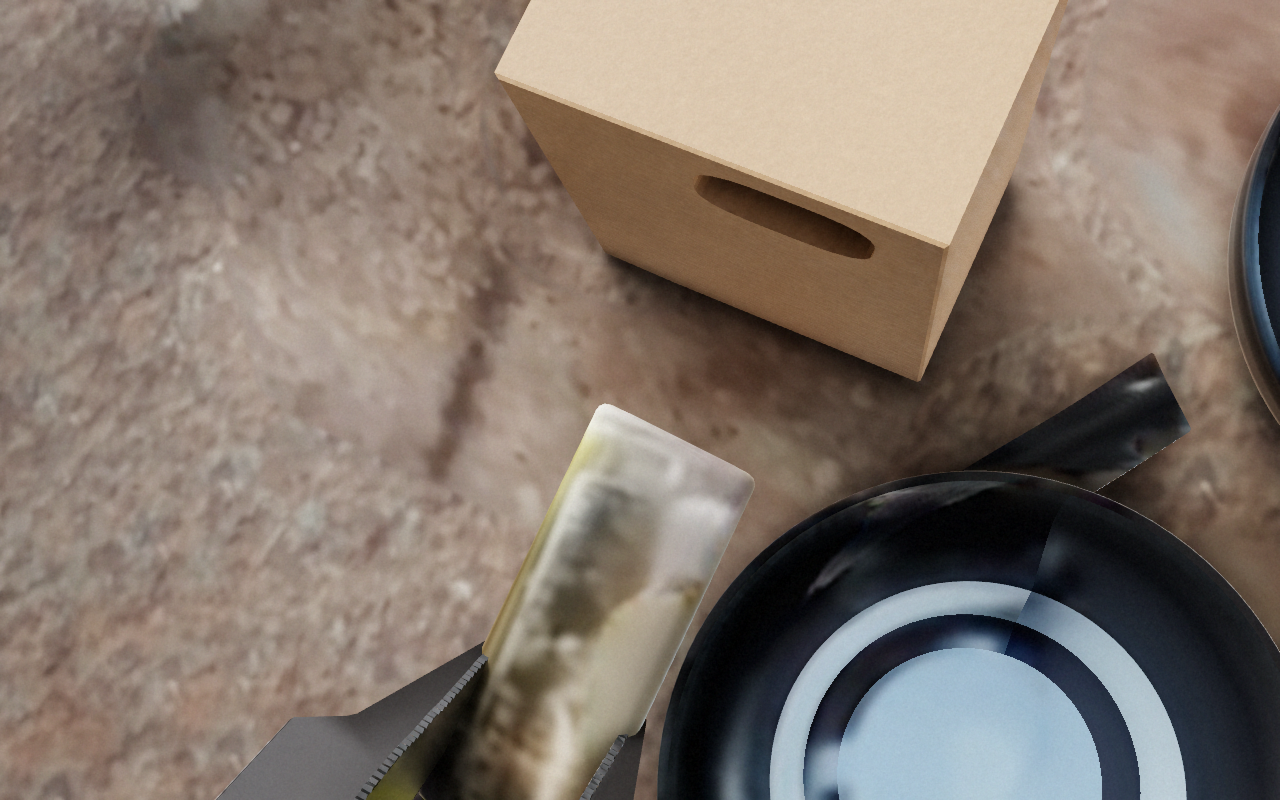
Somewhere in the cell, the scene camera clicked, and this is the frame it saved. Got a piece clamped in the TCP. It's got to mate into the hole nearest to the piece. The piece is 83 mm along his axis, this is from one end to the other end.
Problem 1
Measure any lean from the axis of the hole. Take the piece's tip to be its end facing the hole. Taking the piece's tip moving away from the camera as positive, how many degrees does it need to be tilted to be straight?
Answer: 4°
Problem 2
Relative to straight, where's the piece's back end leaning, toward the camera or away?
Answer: It's leaning away from the camera.
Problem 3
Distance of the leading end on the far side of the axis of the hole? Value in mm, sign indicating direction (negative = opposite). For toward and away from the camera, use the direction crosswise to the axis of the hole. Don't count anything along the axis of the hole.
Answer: 0
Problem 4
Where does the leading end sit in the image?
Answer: (679, 436)
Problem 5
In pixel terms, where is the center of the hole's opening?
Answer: (781, 217)
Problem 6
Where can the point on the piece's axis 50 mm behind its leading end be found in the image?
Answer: (523, 773)
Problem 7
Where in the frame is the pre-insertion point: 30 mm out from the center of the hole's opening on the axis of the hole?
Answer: (691, 411)
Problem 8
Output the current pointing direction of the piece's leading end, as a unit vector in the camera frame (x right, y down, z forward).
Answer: [0.42, -0.91, 0.05]
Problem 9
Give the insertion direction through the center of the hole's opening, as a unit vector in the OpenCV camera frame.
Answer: [0.42, -0.90, 0.12]
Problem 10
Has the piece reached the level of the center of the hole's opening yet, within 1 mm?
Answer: no
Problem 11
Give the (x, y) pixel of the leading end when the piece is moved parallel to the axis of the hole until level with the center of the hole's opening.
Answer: (781, 218)
